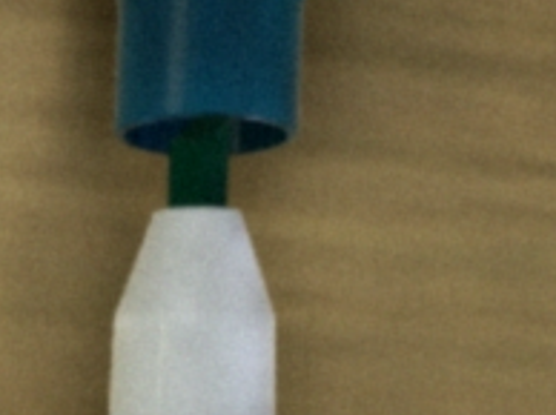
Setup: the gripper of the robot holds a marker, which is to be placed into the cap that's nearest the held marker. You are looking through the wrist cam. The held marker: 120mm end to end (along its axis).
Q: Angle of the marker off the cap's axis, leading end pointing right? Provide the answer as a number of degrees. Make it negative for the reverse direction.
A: 0

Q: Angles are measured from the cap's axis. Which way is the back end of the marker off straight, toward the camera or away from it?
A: Away from the camera, by 5°.

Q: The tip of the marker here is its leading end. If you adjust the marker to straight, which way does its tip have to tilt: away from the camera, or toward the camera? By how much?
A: Away from the camera, 5 degrees

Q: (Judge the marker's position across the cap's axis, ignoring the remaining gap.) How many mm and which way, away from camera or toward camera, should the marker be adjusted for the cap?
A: 10 mm away from the camera.

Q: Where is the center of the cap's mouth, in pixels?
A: (205, 136)

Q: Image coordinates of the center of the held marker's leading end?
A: (205, 112)

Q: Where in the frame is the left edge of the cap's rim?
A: (123, 137)

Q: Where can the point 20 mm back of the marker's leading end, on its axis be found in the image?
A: (197, 378)

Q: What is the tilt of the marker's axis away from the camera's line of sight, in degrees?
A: 81°

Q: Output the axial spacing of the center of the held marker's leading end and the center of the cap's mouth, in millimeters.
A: 1 mm

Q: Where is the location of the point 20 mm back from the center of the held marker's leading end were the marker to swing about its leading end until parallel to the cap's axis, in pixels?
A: (195, 376)

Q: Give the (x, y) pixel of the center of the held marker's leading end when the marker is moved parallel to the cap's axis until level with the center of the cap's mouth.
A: (205, 105)
